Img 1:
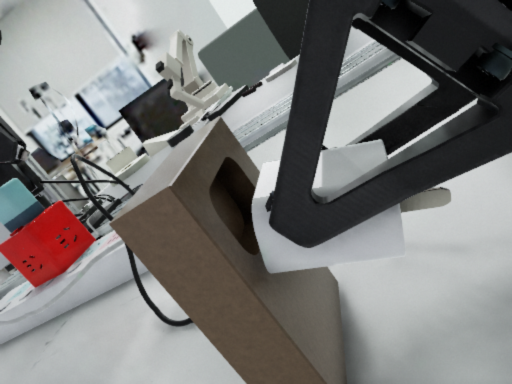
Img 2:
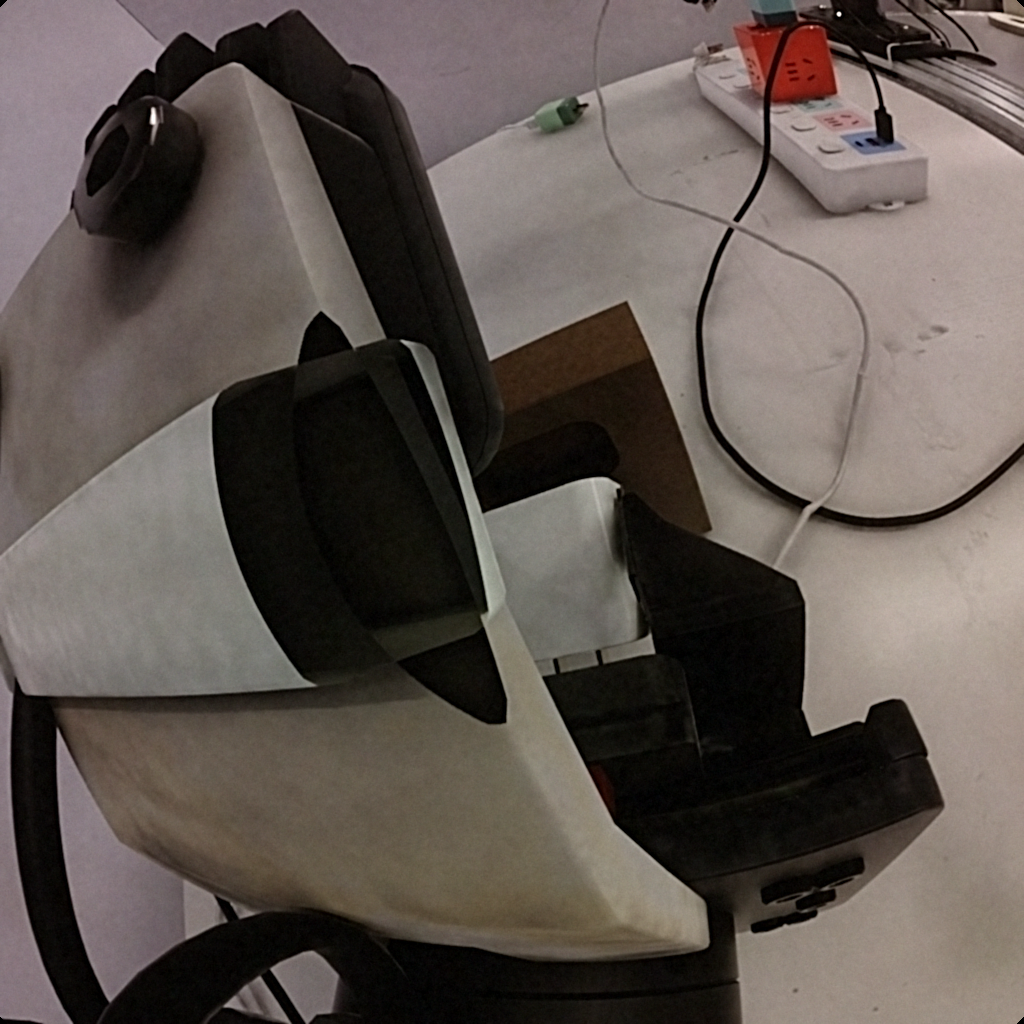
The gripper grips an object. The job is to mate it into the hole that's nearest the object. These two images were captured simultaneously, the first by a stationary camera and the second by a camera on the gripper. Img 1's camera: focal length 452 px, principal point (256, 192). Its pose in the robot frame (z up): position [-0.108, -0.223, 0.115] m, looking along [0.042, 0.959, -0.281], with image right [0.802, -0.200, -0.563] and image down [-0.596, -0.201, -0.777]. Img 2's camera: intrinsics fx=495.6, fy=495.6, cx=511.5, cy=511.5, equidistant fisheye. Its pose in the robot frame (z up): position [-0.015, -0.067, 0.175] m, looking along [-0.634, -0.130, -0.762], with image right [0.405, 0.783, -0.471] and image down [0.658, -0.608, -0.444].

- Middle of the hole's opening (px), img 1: (241, 202)
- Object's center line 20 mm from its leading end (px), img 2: (561, 573)
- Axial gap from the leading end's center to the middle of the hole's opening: 6 mm
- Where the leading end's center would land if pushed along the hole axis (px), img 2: (542, 486)
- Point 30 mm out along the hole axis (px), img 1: (314, 159)
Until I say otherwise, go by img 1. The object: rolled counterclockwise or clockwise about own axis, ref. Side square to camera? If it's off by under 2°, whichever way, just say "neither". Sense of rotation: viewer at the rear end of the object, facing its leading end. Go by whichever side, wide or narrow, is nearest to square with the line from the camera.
Counterclockwise
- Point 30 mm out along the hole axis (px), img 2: (555, 566)
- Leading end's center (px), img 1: (267, 213)
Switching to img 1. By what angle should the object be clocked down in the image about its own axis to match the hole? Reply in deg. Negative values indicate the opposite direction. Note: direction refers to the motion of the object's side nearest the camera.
-4
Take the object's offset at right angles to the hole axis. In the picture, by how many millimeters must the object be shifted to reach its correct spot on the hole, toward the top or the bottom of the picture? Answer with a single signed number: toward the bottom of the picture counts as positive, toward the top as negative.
-8 mm
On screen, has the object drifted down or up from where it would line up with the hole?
Down
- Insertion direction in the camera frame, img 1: [-0.82, 0.48, 0.32]
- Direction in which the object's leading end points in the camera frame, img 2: [-0.21, -0.95, 0.23]
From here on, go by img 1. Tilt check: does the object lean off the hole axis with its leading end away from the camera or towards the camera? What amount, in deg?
5° towards
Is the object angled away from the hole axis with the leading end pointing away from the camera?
No
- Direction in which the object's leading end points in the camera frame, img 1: [-0.96, 0.16, 0.23]
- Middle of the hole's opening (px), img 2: (541, 469)
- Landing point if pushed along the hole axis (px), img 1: (252, 222)
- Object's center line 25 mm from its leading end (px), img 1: (340, 202)
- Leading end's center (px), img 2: (545, 504)
